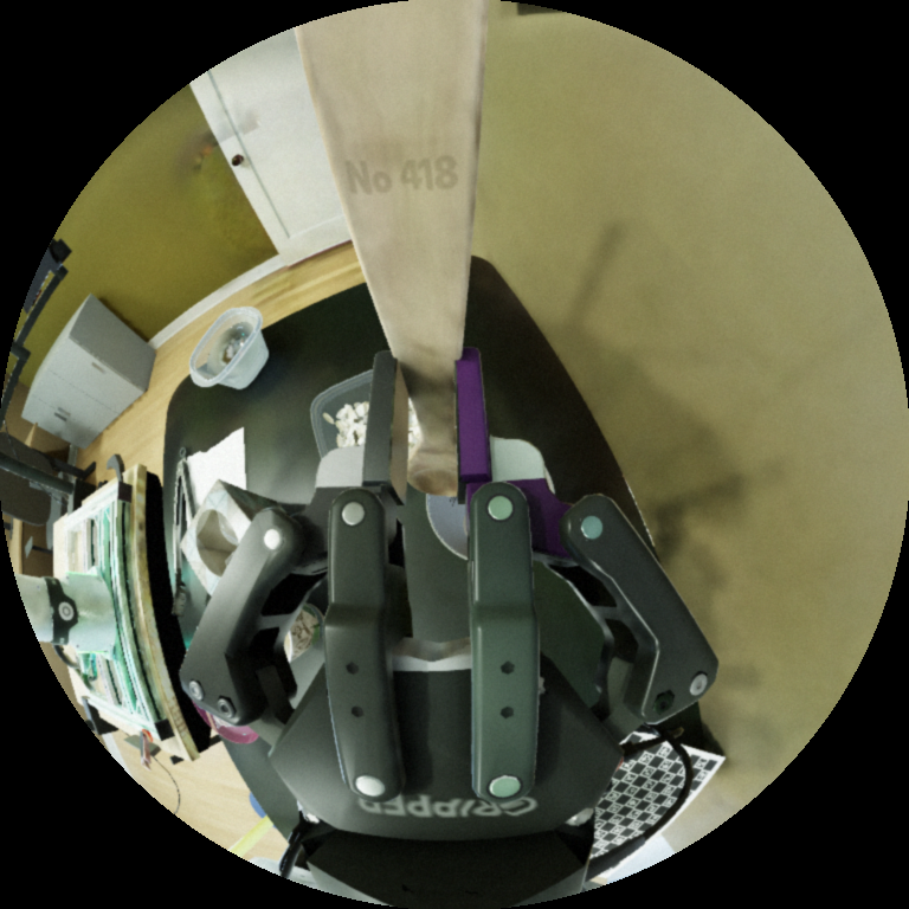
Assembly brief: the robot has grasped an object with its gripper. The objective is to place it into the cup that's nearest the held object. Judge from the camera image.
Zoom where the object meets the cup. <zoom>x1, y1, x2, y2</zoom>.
<zoom>290, 360, 630, 700</zoom>
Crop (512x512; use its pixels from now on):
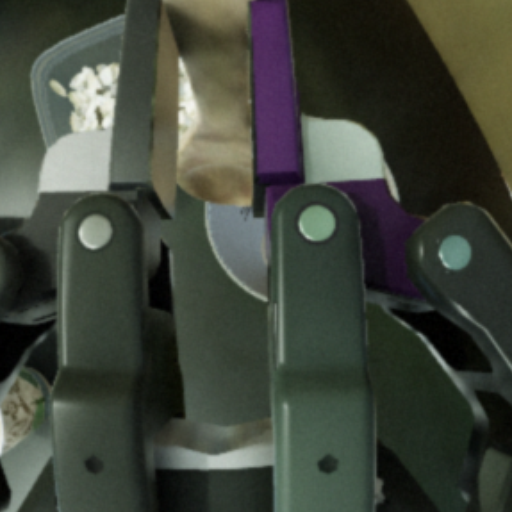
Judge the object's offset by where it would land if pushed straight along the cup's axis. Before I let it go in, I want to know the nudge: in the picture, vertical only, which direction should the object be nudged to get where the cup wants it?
Down
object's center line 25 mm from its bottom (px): (230, 189)
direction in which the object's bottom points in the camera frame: [0.00, 0.31, 0.95]
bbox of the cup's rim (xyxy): [208, 119, 396, 304]
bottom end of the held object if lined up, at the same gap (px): (303, 207)
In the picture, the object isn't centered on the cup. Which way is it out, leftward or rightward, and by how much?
Leftward, 35.2 mm
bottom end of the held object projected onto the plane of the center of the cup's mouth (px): (232, 201)
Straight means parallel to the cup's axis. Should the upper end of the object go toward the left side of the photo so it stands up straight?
Yes
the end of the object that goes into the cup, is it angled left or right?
left
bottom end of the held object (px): (232, 199)
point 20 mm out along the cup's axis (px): (305, 200)
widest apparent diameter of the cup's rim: 188 px
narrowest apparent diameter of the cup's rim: 183 px
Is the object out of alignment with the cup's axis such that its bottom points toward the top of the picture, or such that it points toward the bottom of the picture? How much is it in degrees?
up, 1°
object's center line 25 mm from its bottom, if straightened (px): (226, 188)
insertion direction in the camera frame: [0.07, 0.32, 0.95]
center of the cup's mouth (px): (303, 209)
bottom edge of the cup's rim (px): (305, 305)
